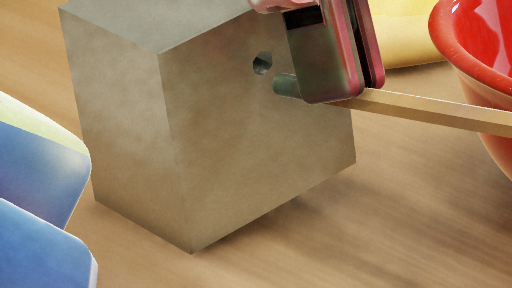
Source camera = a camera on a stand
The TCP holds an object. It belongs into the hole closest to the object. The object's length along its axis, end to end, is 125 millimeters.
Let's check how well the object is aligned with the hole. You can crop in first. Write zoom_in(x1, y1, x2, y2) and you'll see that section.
zoom_in(220, 20, 320, 120)
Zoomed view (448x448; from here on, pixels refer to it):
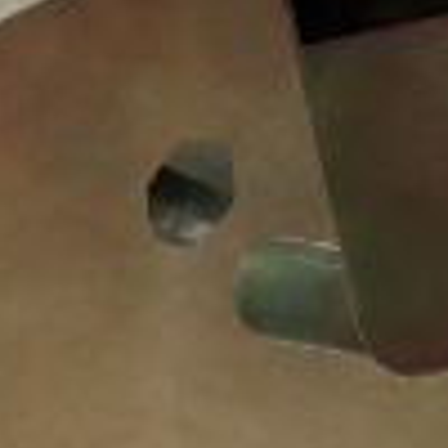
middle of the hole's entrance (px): (191, 193)
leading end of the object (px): (266, 287)
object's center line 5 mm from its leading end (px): (317, 296)
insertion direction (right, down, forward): [-0.64, -0.31, 0.70]
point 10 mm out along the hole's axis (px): (290, 237)
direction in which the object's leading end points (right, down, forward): [-0.65, -0.14, 0.75]
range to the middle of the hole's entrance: 59.9 cm
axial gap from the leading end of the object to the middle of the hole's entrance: 11.6 mm
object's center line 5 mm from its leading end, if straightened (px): (316, 309)
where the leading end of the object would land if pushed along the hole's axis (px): (152, 235)
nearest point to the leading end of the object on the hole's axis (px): (305, 244)
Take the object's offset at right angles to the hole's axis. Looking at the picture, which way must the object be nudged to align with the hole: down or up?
Up
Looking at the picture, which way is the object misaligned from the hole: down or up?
Down
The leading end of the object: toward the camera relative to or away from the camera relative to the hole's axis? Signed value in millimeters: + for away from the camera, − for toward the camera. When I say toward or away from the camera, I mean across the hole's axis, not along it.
-1.7
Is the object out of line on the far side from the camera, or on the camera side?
On the camera side, 1.7 mm.
